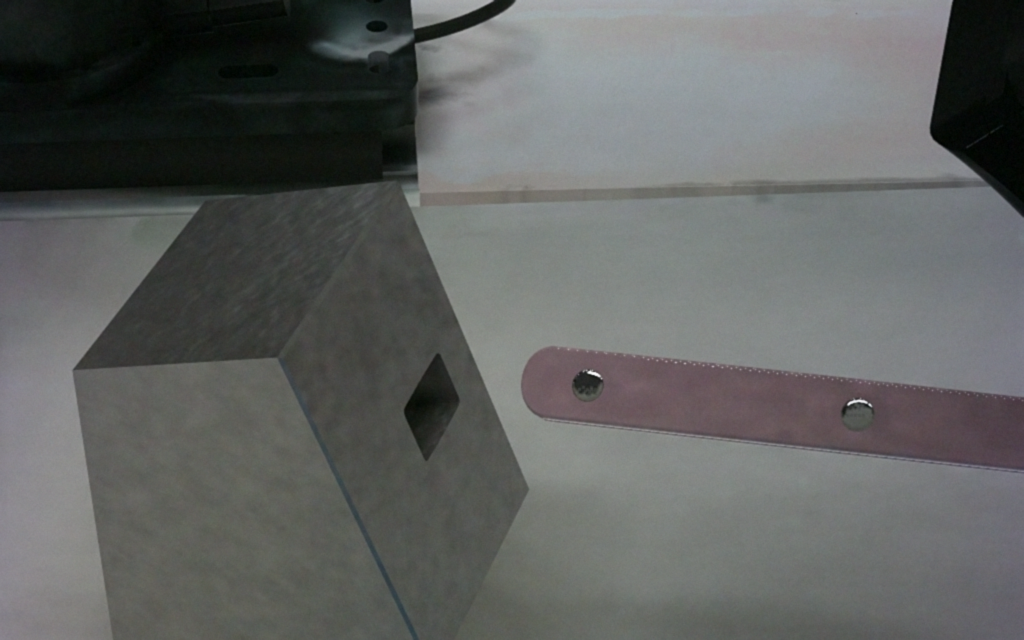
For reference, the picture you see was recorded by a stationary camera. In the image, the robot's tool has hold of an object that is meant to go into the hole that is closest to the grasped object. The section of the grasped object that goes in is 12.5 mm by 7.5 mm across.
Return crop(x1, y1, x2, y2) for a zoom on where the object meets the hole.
crop(220, 70, 790, 640)
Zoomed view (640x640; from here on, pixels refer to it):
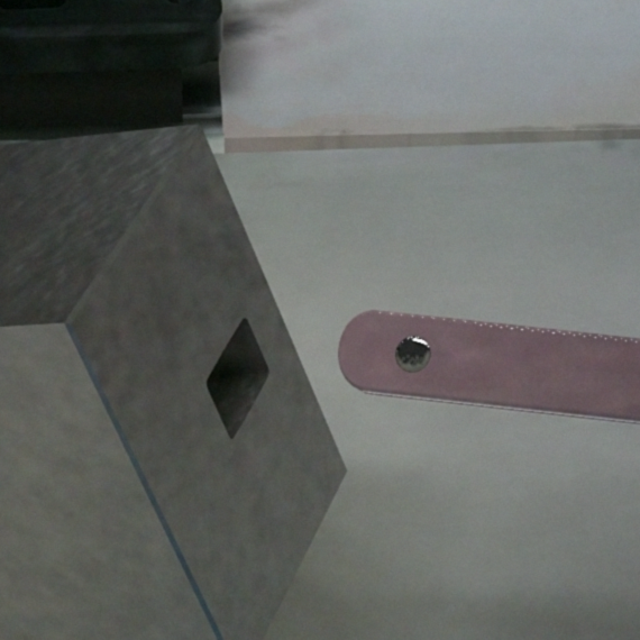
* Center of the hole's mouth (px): [238, 377]
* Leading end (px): [343, 349]
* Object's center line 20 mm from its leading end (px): [469, 363]
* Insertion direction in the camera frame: [-0.88, 0.06, 0.46]
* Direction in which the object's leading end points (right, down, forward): [-0.96, -0.09, 0.28]
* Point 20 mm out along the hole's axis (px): [351, 372]
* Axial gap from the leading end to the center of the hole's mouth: 19 mm
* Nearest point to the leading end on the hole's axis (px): [345, 372]
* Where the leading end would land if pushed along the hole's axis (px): [236, 355]
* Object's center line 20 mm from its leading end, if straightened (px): [461, 343]
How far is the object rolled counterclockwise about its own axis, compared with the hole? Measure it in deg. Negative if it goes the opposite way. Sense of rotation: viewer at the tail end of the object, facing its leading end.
42
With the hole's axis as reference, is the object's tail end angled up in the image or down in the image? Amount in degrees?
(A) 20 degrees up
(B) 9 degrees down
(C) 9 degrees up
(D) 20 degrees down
B
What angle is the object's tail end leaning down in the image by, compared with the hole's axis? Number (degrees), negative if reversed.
9
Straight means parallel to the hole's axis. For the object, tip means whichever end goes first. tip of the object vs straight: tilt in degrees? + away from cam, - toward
-12°
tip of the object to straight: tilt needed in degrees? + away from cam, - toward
+12°
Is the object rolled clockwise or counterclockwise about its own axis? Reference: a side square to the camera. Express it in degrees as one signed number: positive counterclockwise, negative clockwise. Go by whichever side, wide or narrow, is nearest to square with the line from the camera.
-7
